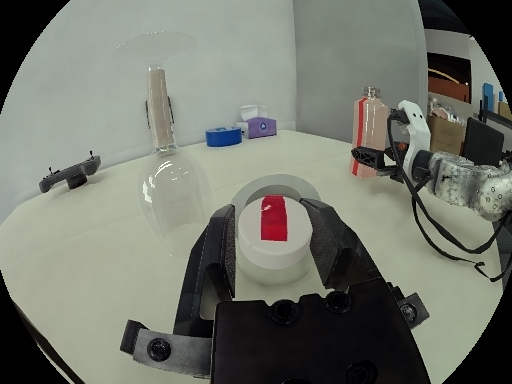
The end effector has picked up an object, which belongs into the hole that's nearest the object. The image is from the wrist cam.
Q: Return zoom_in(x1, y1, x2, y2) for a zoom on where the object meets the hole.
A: zoom_in(150, 140, 380, 370)
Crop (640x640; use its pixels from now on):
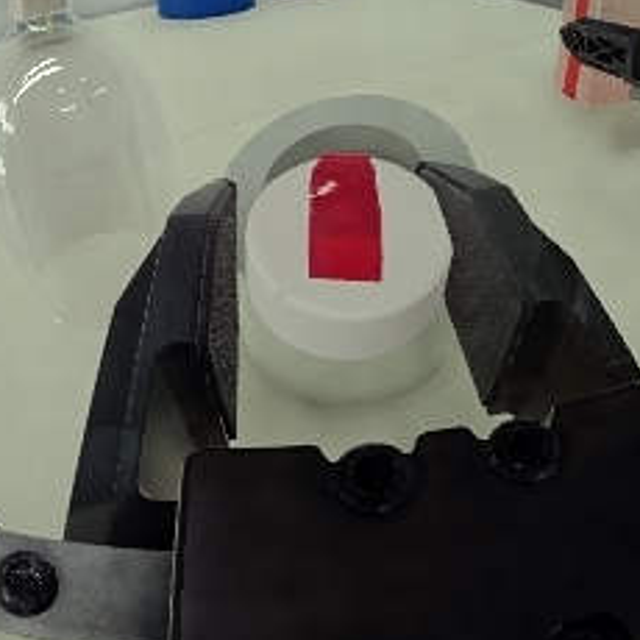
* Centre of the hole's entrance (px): (342, 183)
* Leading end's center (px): (347, 269)
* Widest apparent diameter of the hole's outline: 167 px
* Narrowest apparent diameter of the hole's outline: 129 px
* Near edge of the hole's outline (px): (362, 252)
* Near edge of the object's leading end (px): (369, 359)
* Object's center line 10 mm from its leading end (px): (349, 239)
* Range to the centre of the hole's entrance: 12.6 cm
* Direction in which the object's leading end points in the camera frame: [0.03, 0.74, 0.68]
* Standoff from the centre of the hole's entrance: 6.6 mm
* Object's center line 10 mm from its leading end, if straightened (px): (339, 243)
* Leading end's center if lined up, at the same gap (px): (338, 165)
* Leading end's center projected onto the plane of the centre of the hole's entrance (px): (351, 284)

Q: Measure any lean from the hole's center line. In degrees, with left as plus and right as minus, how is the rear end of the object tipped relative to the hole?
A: -12°

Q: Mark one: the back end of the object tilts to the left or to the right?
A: right

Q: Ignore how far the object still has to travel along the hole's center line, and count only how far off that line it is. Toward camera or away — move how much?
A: 27.7 mm away from the camera.

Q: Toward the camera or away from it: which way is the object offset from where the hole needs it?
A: Toward
